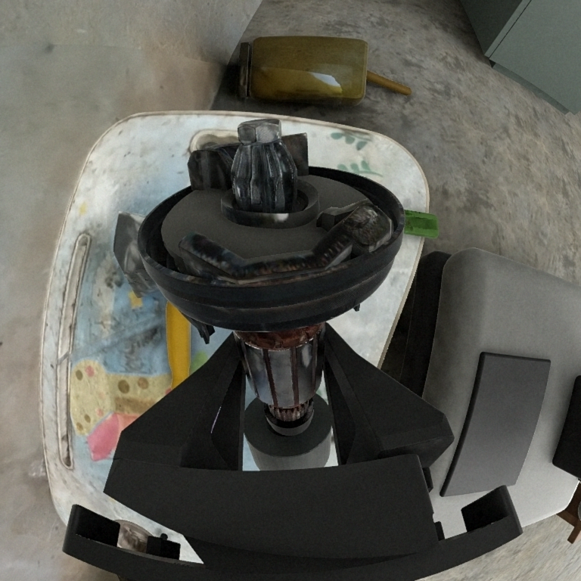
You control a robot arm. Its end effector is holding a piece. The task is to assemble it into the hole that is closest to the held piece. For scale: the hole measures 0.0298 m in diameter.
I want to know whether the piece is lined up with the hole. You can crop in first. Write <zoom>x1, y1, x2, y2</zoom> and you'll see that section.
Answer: <zoom>230, 270, 450, 490</zoom>
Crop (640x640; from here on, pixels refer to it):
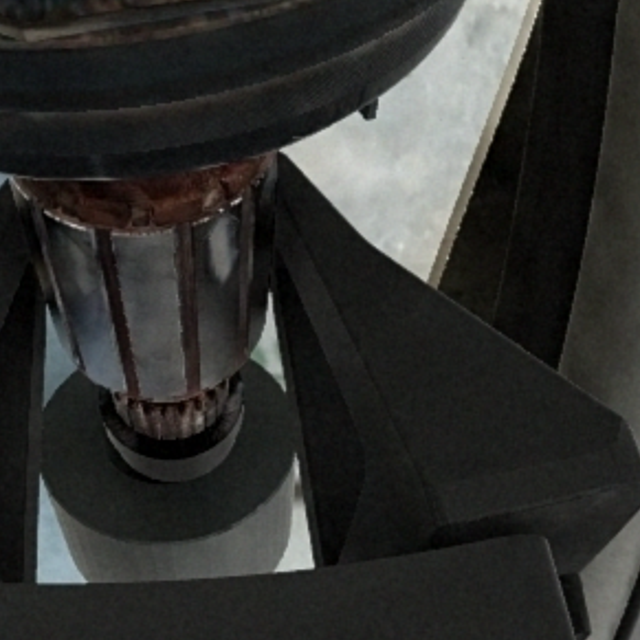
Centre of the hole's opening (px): (165, 431)
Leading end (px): (175, 427)
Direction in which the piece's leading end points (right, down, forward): [0.05, 0.75, 0.65]
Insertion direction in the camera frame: [0.07, 0.87, 0.48]
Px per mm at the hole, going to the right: 4.3
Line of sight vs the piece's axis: 24°
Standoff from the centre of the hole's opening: 12.4 mm
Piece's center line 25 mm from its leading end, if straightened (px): (165, 353)
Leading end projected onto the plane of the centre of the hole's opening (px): (178, 458)

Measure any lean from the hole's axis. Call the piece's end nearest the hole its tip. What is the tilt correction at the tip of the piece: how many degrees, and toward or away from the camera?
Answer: 12° toward the camera

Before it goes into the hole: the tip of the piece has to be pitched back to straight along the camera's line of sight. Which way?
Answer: Toward the lens

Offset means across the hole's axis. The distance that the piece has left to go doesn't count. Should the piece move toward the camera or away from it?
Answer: away

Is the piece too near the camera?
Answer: Yes

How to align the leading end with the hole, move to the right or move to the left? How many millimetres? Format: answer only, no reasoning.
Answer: 2.2 mm left
